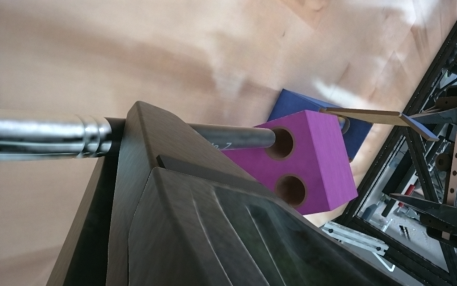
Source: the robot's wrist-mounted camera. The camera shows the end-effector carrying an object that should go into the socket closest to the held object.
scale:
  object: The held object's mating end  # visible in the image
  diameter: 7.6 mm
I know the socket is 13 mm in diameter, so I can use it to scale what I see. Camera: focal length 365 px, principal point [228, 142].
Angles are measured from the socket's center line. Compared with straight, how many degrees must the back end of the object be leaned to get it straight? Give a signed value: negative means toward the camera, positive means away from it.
+2°

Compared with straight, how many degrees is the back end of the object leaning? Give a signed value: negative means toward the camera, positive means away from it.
-2°

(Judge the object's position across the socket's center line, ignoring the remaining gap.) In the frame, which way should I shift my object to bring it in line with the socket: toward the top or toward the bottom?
bottom

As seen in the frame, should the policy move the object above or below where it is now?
Below

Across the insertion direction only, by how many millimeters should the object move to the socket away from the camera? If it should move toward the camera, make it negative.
+3 mm

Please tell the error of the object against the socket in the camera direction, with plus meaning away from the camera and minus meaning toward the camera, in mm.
-3 mm

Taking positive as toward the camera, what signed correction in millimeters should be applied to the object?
-3 mm
